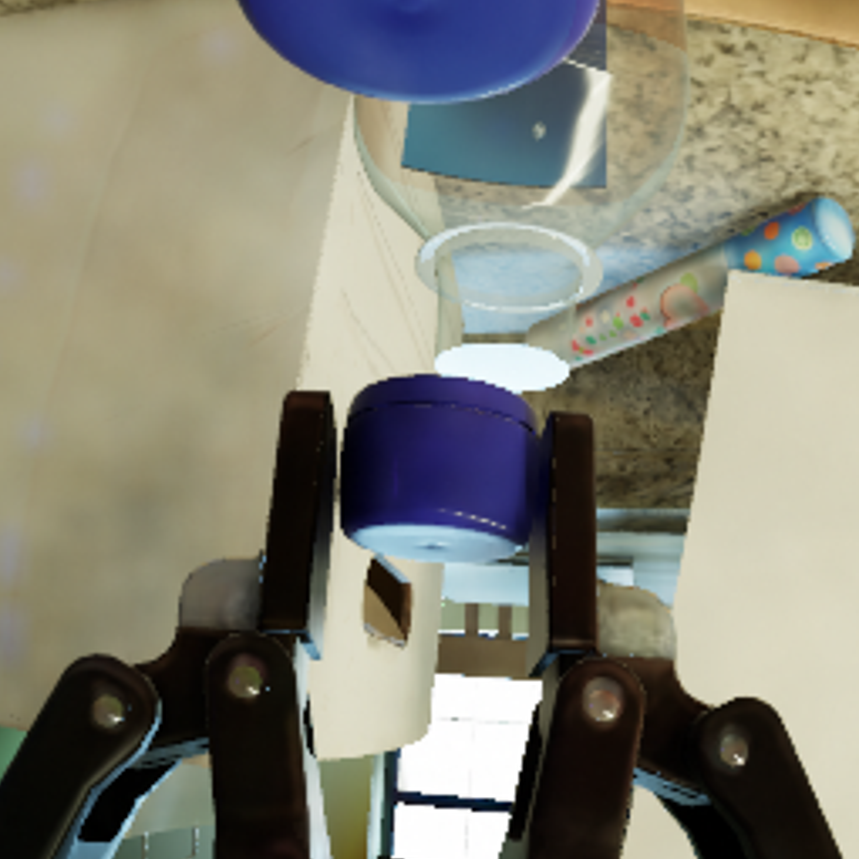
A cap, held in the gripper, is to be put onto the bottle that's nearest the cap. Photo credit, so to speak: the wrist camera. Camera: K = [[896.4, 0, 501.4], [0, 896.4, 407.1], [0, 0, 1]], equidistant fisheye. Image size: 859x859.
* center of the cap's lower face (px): (443,410)
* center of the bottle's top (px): (502,369)
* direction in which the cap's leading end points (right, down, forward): [0.05, -0.93, 0.37]
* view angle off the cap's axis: 68°

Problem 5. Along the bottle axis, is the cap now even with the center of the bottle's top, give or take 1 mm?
no
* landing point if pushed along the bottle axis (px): (448,354)

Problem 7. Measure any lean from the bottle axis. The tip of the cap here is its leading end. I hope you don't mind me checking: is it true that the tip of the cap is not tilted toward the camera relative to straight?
Yes

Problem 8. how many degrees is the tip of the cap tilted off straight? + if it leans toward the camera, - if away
-4°

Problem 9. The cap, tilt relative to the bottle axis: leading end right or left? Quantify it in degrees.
0°

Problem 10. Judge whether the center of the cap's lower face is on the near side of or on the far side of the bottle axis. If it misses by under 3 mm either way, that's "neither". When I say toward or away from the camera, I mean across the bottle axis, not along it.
near side
